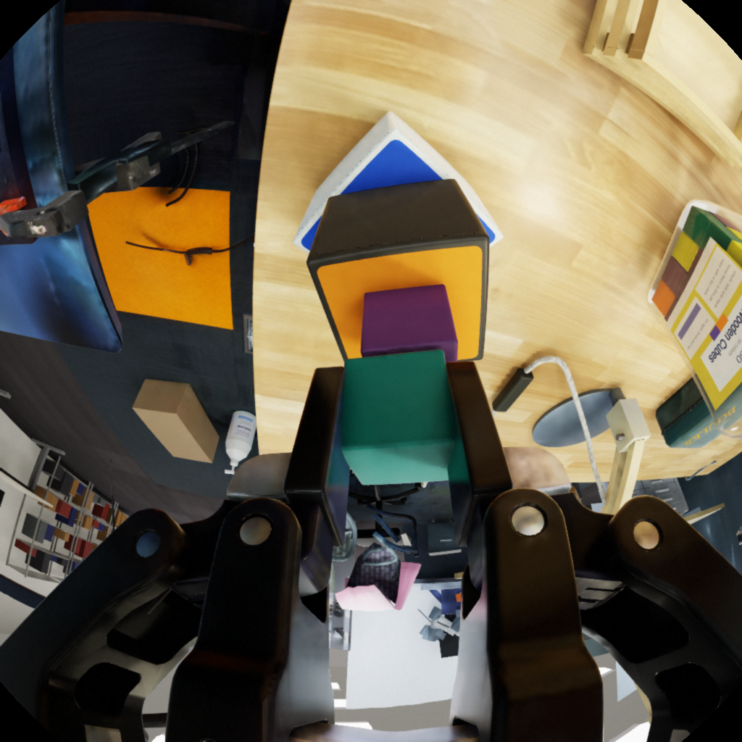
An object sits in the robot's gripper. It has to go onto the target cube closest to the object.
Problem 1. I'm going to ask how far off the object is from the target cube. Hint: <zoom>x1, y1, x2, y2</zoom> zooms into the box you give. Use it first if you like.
<zoom>280, 330, 490, 540</zoom>
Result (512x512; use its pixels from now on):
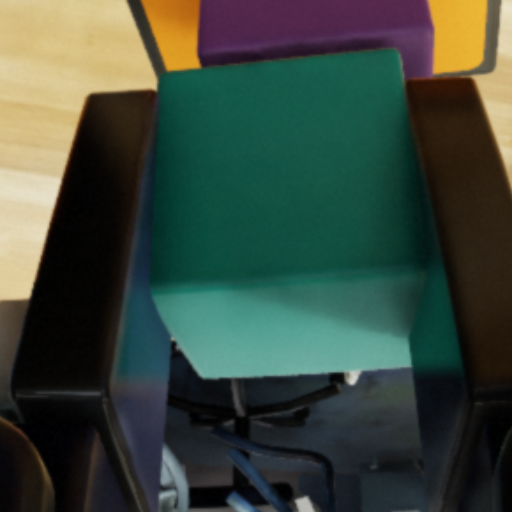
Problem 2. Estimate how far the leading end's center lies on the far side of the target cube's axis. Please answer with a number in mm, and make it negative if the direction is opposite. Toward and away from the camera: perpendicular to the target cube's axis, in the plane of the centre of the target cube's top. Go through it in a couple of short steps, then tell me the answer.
Leading end at [292, 127], target cube at [324, 116]
Gap along the axis ≈ 1.3 mm
Pushed straight on, it lands at [291, 118]
Its miss has a component of 0.5 px farther from the camera
Scale that way ≈ 5.37 px/mm
Offset = 0.5 / 5.37 = 0.1 mm
Answer: +0.1
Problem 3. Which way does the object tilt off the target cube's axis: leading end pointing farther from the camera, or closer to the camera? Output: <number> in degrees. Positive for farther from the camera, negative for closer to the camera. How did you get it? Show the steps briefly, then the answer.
If it were straight, the object would be seen about 53° from end-on
It's seen about 54° from end-on
Its rear end leans 54 - 53 = 1° farther from the camera, so its leading end points closer to the camera
Answer: -1
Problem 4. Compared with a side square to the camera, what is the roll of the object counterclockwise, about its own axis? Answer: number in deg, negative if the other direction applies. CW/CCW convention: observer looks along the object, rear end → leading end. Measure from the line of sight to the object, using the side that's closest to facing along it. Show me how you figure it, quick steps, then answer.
Across its leading end, its midline runs from [184, 137] to [402, 116]
Square to the camera, that would run from [182, 130] to [402, 124]
So it's rolled about 6° counterclockwise
Answer: +6
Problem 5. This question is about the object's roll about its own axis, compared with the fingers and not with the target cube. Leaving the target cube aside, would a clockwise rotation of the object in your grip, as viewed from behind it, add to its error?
No
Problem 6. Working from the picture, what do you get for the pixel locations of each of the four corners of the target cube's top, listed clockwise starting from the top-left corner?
[193, 52], [437, 28], [431, 168], [233, 185]
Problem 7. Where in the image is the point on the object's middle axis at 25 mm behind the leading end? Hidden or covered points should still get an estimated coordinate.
[296, 334]
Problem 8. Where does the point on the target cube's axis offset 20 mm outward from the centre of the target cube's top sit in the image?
[334, 272]
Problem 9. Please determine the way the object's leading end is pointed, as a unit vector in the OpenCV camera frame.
[0.03, -0.79, 0.61]
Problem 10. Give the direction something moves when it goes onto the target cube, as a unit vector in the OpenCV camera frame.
[0.02, -0.77, 0.63]
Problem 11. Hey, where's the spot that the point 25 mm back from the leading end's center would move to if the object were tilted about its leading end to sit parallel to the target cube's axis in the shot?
[298, 332]
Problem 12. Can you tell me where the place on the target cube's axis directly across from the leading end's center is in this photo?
[325, 125]
